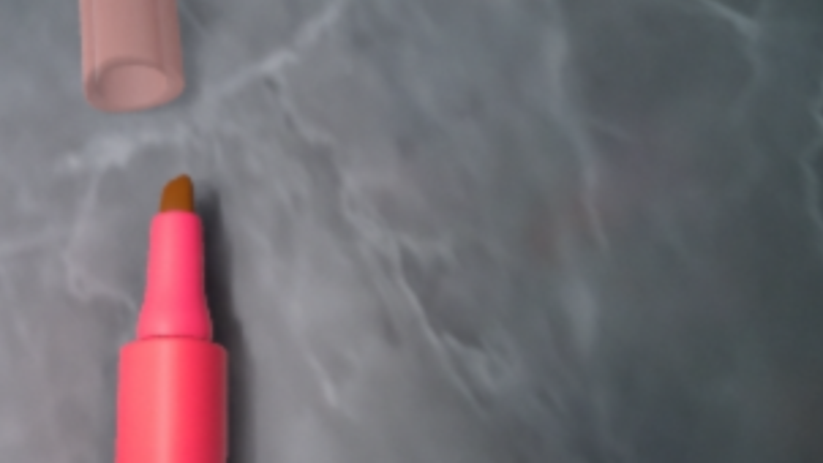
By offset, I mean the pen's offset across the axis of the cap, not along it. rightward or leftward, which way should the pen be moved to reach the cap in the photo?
leftward
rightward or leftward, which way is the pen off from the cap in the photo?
rightward
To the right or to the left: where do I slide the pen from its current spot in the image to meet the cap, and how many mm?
To the left, 6.4 mm
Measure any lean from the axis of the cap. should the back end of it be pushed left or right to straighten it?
right
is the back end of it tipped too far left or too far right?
left
